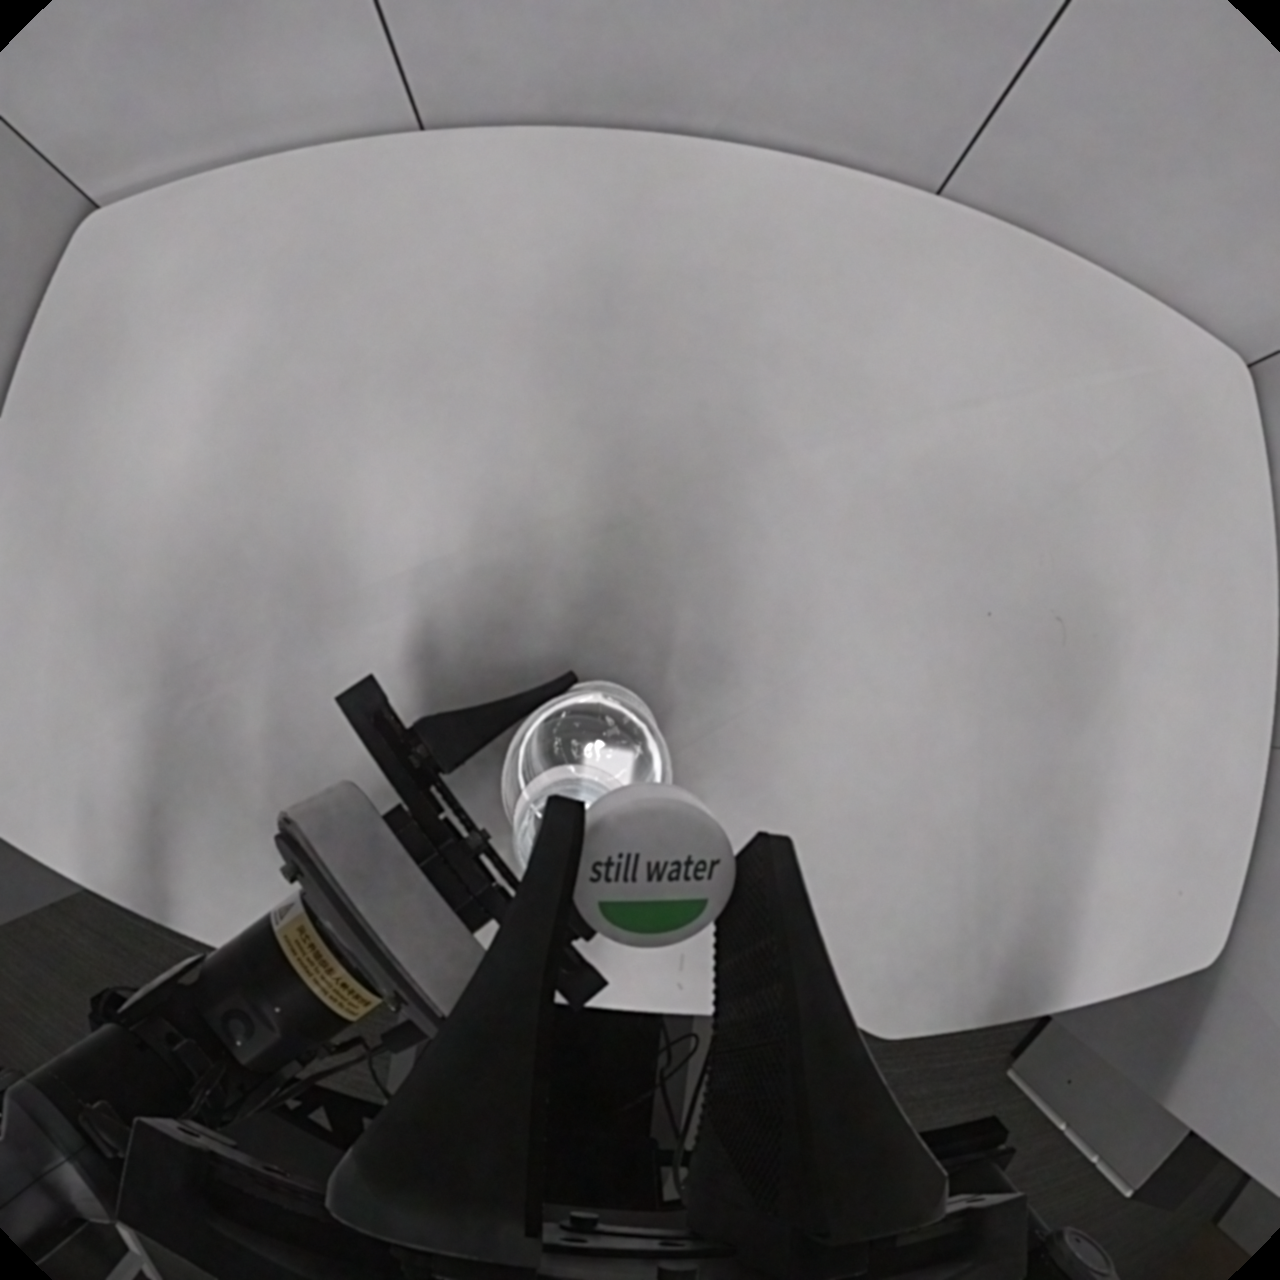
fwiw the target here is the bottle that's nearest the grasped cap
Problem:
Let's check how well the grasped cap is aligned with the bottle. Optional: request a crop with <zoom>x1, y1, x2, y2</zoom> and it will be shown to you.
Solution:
<zoom>440, 590, 880, 1030</zoom>
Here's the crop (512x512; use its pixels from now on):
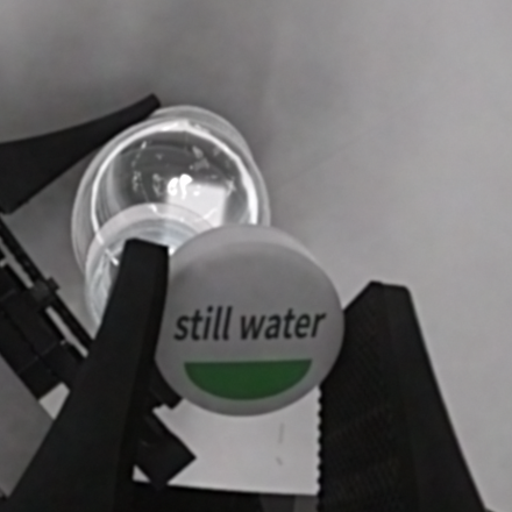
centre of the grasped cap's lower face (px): [239, 309]
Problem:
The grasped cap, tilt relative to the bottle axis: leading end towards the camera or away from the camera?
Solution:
towards
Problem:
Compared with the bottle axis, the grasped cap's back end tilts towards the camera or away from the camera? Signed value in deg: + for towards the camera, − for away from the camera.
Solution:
-2
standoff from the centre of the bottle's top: 14.8 mm
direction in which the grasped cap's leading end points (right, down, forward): [-0.13, -0.02, 0.99]
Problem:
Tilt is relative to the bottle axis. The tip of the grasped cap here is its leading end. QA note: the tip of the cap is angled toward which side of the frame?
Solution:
Left
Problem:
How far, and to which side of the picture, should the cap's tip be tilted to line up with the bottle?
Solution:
6° to the right
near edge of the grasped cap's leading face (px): [248, 222]
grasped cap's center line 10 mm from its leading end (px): [248, 331]
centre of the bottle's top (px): [150, 299]
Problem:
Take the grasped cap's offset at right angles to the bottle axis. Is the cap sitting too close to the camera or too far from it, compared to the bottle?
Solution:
Too close
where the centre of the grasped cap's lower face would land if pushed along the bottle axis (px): [236, 284]
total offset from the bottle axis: 16.9 mm
